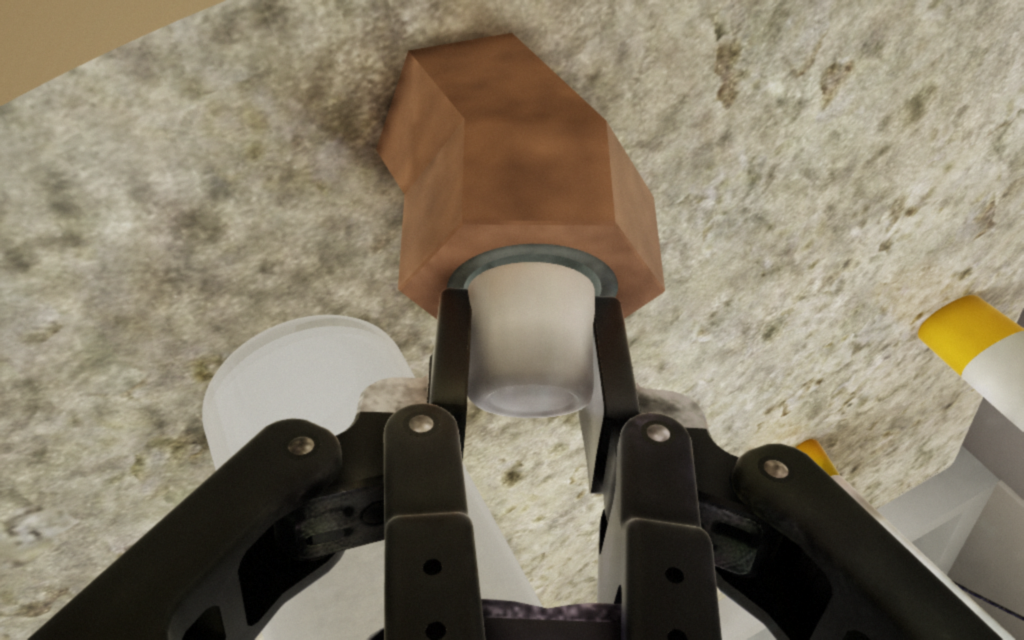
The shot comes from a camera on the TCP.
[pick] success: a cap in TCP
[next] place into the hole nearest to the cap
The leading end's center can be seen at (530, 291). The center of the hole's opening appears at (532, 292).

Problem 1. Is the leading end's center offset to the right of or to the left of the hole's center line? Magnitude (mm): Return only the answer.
Left, 0.3 mm
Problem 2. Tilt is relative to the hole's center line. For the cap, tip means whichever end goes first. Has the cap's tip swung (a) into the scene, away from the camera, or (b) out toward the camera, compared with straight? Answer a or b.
b
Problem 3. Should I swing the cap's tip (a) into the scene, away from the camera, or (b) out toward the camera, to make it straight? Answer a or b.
a
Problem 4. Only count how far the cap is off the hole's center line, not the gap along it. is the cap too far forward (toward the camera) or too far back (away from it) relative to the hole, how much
too far forward, 4.9 mm
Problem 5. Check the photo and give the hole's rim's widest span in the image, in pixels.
138 px
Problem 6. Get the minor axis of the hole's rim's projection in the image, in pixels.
71 px
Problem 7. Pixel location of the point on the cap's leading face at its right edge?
(594, 290)
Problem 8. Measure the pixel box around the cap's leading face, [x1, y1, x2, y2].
[467, 261, 594, 317]
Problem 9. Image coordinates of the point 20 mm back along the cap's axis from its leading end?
(531, 381)
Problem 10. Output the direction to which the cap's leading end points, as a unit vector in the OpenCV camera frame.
[0.00, -0.91, 0.41]
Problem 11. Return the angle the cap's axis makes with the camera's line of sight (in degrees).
64°
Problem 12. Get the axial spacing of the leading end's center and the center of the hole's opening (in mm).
2.8 mm
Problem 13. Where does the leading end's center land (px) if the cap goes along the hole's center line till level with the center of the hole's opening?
(530, 280)
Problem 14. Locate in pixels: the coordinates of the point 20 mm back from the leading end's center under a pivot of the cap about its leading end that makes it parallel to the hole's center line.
(533, 378)
